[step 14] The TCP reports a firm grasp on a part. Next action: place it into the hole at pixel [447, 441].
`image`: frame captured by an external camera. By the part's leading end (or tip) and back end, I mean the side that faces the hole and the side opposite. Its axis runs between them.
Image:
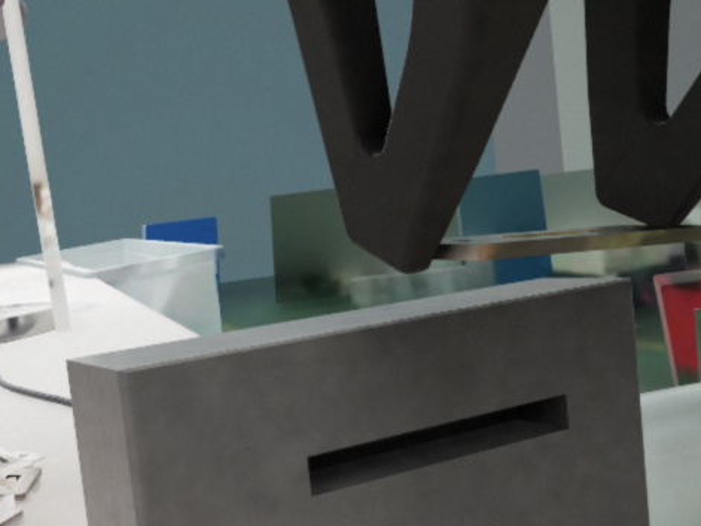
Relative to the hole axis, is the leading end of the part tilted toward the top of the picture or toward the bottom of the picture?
up
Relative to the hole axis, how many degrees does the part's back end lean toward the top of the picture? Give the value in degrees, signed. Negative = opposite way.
-2
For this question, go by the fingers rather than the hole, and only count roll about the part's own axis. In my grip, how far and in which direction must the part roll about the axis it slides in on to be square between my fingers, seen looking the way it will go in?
4° counterclockwise
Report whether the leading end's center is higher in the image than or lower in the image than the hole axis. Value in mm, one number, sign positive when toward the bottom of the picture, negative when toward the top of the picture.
-30.7
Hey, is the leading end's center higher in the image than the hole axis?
yes
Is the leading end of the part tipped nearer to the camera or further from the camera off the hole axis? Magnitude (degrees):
nearer, 1°
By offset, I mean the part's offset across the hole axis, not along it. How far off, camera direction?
1.3 mm too far from the camera.
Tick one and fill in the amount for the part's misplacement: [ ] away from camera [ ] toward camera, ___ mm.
Away from camera, 1.3 mm
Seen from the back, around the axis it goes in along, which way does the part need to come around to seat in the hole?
Counterclockwise
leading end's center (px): (502, 240)
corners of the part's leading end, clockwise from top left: (375, 243), (612, 225), (612, 238), (375, 257)
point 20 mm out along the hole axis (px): (542, 462)
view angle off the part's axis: 43°
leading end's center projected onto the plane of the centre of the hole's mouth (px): (470, 242)
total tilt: 2°
